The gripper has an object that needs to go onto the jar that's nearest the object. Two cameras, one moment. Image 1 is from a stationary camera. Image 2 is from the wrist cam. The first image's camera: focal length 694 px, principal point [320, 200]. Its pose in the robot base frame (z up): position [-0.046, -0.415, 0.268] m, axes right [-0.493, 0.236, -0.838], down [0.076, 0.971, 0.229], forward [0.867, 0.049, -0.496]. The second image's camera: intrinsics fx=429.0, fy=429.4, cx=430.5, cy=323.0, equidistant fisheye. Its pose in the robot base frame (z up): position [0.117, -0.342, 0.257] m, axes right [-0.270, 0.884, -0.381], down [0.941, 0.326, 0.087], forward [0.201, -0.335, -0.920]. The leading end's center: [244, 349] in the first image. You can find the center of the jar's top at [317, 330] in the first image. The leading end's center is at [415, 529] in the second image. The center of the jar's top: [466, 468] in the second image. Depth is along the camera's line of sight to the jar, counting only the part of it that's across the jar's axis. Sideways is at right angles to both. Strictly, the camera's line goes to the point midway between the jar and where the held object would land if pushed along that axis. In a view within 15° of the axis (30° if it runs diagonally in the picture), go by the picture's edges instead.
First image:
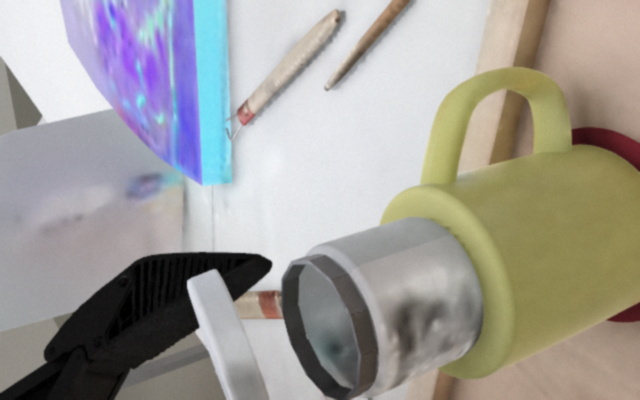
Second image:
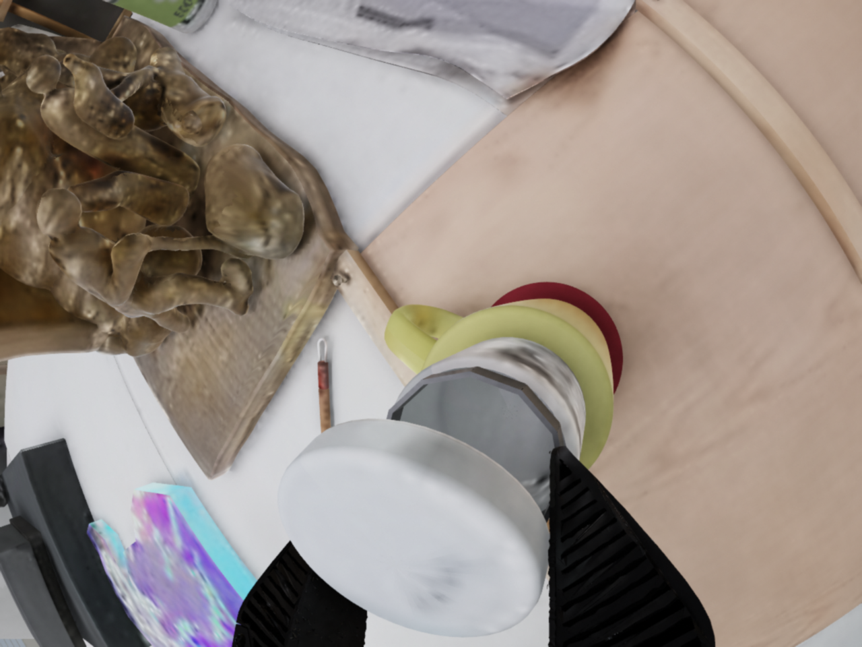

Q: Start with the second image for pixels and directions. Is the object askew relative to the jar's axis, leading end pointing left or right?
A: left
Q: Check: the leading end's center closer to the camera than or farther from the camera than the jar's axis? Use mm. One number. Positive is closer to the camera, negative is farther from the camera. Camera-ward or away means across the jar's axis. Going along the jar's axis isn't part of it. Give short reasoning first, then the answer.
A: The second image: leading end at [415, 529], jar at [466, 468]
The first image: leading end at [244, 349], jar at [317, 330]
Let g be the gap along the axis, d the offset away from the second image's camera, and s the offset to the right in the second image
s ≈ 0.0 mm
In the second image it looks 17.9 mm out along the axis: 0.5 g + 0.87 d = 17.9
In the first image it looks 25.9 mm out along the axis: 0.9 g + 0.38 d + 0.22 s = 25.9
Solving: g = 26.5 mm, d = 5.3 mm
Final answer: -5.3
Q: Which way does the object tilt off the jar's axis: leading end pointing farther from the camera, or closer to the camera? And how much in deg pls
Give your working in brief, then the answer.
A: If it were straight, the object would be seen about 40° from end-on
It's seen about 54° from end-on
Its tail end leans 54 - 40 = 14° farther from the camera, so its leading end points closer to the camera
Final answer: 14 degrees closer
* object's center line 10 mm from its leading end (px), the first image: [217, 360]
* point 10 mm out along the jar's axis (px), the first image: [293, 339]
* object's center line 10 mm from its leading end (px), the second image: [396, 562]
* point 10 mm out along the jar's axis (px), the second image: [453, 483]
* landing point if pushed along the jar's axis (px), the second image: [455, 481]
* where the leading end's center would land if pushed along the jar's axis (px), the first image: [309, 325]
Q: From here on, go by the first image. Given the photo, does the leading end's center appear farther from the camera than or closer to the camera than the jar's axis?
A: farther
